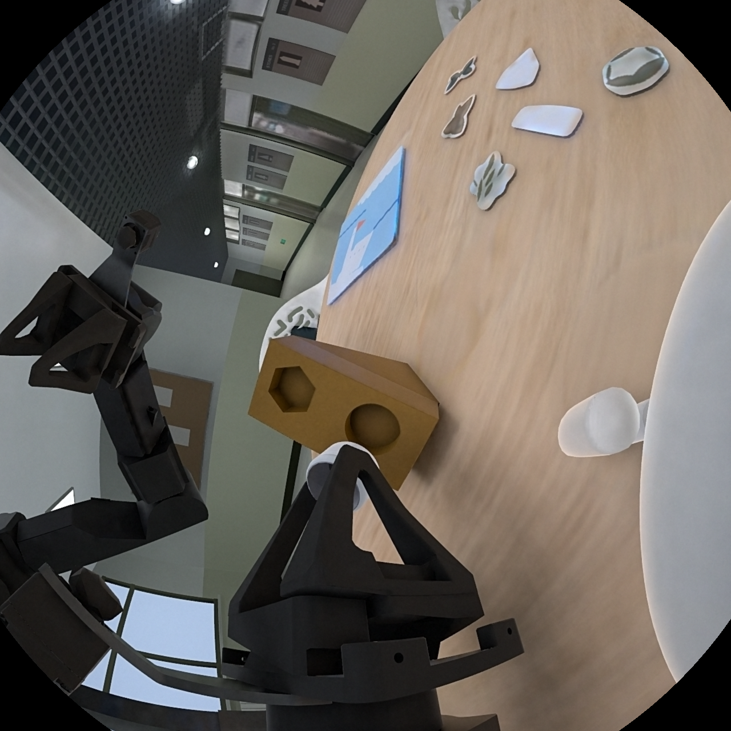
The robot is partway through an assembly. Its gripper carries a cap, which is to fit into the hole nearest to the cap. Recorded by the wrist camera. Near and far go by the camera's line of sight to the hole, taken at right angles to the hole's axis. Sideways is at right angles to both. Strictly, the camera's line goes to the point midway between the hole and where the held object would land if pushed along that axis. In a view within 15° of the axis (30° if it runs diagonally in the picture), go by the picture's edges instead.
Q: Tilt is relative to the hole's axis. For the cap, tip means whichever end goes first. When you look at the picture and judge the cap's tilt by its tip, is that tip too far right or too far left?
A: The tip is too far right.
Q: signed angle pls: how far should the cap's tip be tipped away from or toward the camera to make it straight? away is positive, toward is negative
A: +7°
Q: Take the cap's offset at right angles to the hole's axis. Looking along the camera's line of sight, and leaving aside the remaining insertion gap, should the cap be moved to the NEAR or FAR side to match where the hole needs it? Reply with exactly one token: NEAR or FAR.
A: NEAR
